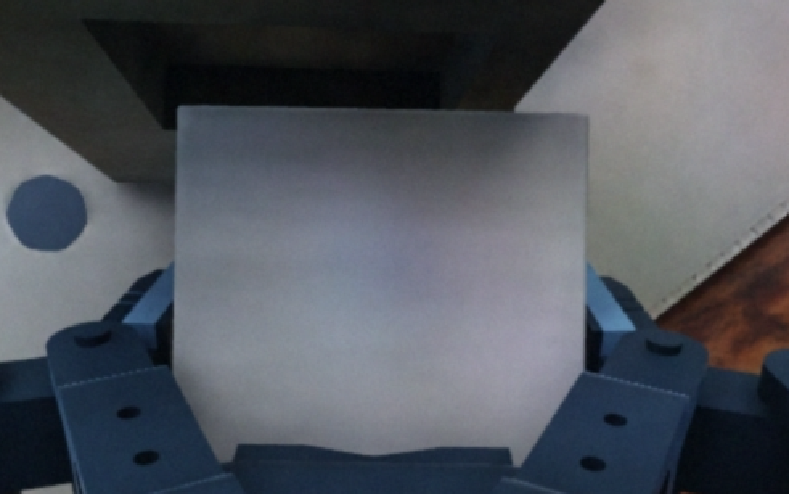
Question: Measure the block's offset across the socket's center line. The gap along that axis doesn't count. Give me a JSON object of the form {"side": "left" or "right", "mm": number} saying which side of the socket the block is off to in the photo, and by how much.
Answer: {"side": "right", "mm": 15}
